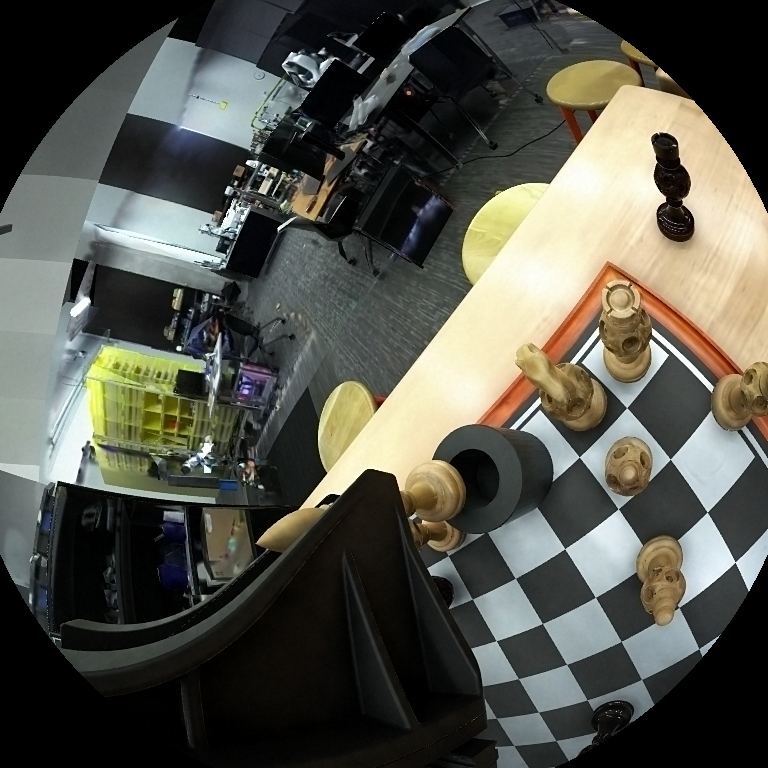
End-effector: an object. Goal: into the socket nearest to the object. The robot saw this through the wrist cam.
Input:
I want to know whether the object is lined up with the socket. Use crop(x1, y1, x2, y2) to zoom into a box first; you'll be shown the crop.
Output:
crop(130, 310, 560, 740)
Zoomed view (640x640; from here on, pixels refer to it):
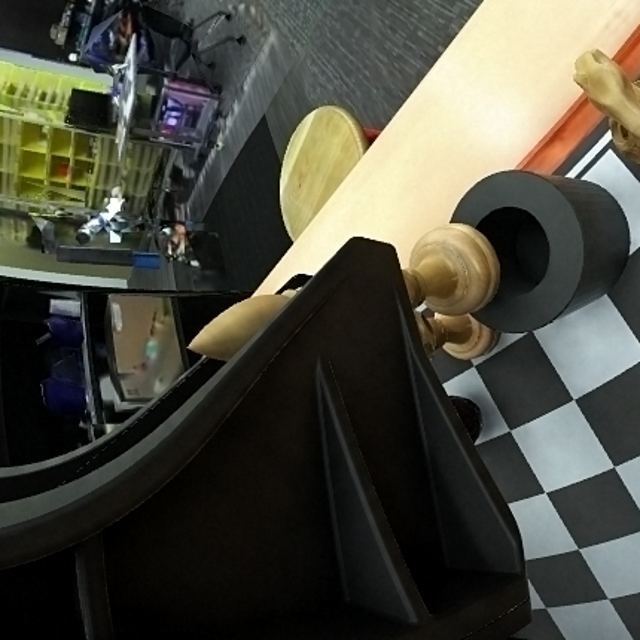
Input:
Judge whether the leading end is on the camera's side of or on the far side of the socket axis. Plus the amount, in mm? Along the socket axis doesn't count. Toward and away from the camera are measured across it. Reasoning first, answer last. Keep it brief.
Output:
Leading end at (460, 267), socket at (507, 252)
Gap along the axis ≈ 13.3 mm
Pushed straight in, it lands at (483, 264)
Its miss has a component of 24.8 px away from the camera
Scale that way ≈ 2.44 px/mm
Offset = 24.8 / 2.44 = 10.2 mm
Answer: 10.2 mm to the far side
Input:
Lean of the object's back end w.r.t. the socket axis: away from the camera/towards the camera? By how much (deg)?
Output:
3° towards
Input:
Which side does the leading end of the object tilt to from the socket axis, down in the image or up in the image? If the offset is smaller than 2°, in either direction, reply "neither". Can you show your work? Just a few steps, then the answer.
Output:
Leading end at (460, 267)
50 mm back along its center line: (344, 311)
If it were straight, that would be at (333, 280)
The difference has a component of 31.1 px down in the image
At about 4.01 px/mm, that's 31.1 / 4.01 = 7.8 mm
Its back end leans asin(7.8 / 50) = 9° that way, so its leading end points up in the image
Answer: Up
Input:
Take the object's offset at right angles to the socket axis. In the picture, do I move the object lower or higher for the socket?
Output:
Move it higher in the picture.
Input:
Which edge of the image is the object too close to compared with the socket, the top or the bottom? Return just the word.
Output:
bottom
